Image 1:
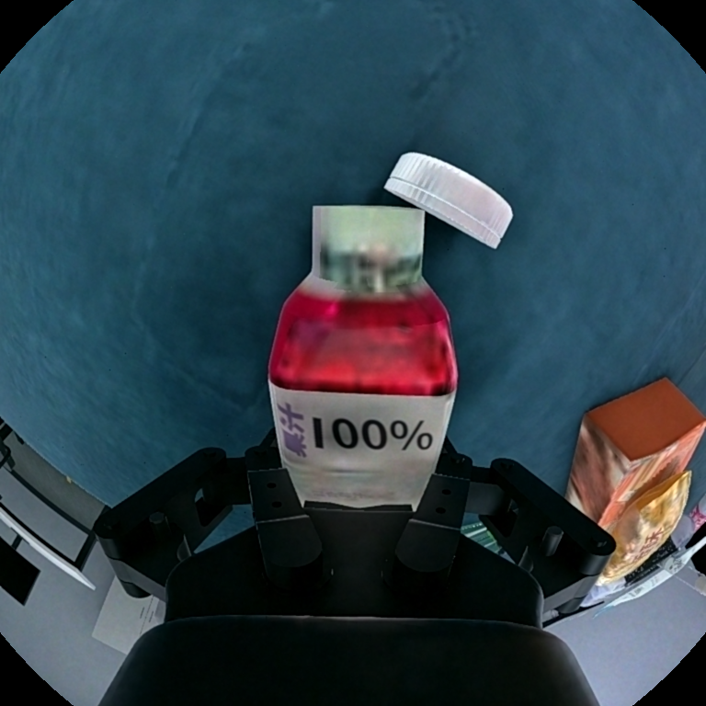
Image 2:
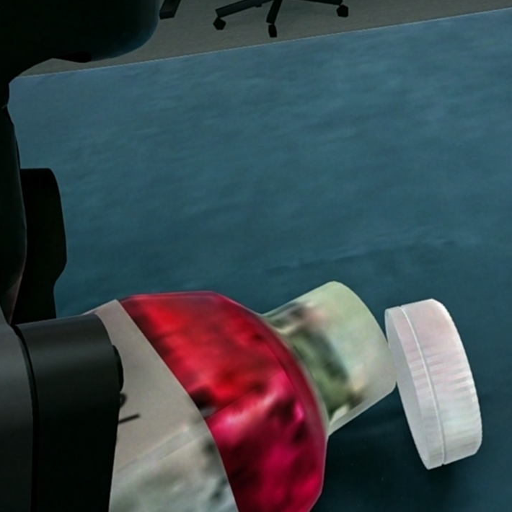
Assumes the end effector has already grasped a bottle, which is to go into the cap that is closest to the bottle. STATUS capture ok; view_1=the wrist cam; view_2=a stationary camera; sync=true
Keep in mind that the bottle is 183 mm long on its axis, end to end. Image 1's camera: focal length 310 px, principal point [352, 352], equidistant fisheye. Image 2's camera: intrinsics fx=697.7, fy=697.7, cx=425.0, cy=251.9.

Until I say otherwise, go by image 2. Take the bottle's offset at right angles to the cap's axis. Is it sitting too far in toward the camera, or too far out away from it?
Too far out away from it
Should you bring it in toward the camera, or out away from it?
In toward the camera
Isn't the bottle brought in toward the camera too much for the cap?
No
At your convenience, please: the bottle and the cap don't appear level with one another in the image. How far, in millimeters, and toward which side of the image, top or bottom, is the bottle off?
Toward the top, 15.3 mm
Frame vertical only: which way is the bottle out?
Toward the top
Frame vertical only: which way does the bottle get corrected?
Toward the bottom
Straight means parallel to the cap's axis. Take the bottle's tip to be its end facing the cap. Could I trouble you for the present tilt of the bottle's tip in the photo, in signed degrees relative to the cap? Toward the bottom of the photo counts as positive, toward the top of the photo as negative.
-15°
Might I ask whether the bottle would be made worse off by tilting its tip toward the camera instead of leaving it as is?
No
